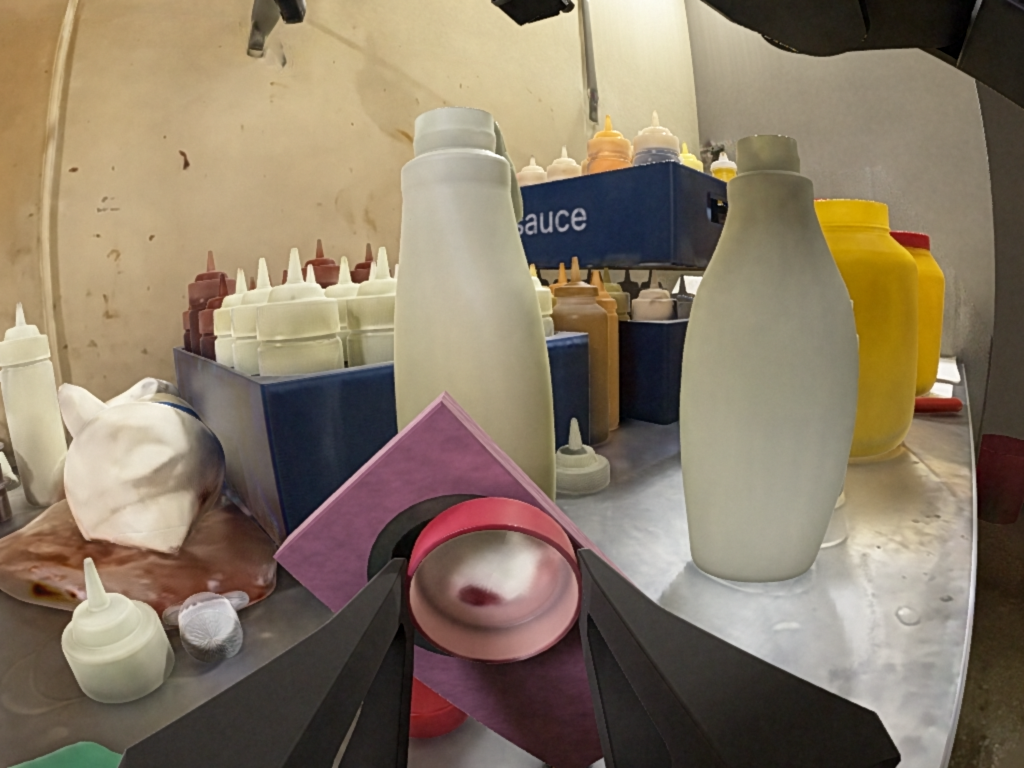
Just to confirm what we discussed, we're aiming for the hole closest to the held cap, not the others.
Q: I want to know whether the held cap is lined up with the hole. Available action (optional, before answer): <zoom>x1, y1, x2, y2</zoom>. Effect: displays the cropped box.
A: <zoom>280, 368, 680, 768</zoom>
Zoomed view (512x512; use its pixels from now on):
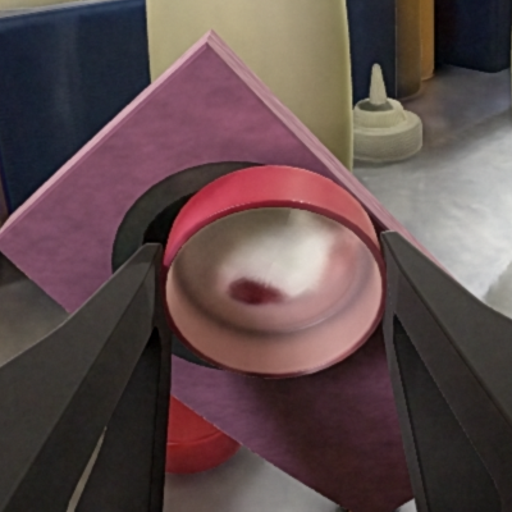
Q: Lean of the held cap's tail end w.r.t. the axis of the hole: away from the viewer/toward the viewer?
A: Away
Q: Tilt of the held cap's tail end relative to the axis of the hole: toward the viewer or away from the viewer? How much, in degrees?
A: Away, 3 deg
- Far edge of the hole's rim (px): (236, 354)
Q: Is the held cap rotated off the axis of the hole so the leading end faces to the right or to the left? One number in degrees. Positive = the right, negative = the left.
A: -1
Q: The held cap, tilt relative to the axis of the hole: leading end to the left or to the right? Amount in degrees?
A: Left, 1 deg
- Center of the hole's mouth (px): (237, 277)
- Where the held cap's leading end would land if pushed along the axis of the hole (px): (272, 242)
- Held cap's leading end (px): (272, 251)
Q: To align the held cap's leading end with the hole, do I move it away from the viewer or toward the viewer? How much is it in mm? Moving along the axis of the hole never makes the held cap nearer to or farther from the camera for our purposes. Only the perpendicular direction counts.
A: Away, 8.0 mm
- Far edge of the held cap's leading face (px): (269, 327)
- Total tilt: 3 deg
